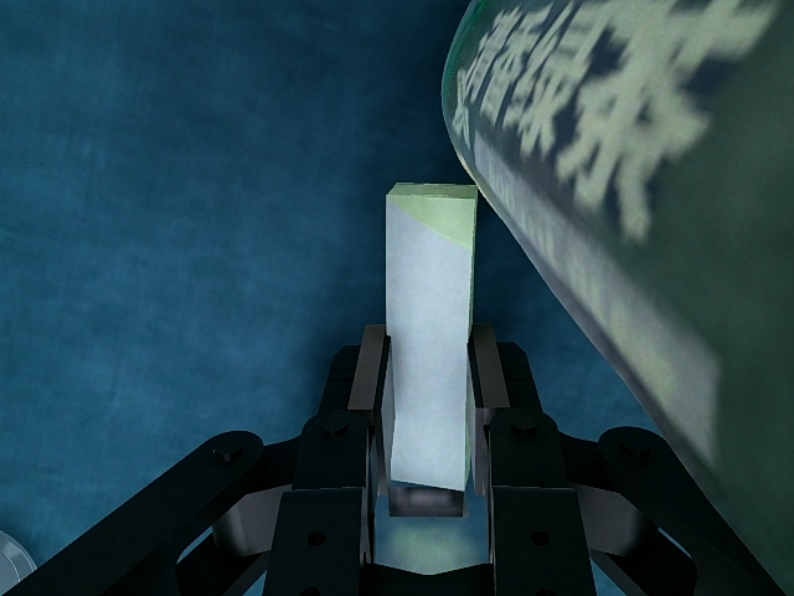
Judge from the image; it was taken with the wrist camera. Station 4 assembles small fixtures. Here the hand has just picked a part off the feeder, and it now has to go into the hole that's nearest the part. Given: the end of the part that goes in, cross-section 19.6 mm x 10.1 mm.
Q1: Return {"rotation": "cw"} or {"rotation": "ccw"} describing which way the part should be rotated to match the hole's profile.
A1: {"rotation": "ccw"}
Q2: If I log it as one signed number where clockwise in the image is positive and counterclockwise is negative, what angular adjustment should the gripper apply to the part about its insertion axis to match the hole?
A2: -15°
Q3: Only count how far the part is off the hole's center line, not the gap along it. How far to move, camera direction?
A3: 5 mm away from the camera.
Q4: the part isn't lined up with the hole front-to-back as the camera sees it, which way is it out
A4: forward, toward the camera
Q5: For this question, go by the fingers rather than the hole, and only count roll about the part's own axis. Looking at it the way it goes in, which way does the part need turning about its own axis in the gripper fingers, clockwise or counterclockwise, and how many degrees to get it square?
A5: 13° counterclockwise
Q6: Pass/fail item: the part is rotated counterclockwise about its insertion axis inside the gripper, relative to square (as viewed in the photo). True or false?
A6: False
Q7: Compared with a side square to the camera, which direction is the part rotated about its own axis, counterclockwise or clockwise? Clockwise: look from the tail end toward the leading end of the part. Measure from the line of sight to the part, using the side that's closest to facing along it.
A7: Clockwise
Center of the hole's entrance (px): [427, 501]
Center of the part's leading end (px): [431, 475]
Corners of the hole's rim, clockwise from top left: [388, 487], [464, 487], [469, 517], [387, 517]
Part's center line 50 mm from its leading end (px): [432, 296]
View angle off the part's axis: 53 deg
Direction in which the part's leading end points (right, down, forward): [0.01, 0.93, 0.36]
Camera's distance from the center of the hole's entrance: 18.3 cm
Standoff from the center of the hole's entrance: 13 mm
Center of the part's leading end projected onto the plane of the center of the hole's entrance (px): [430, 514]
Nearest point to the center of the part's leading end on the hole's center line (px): [427, 463]
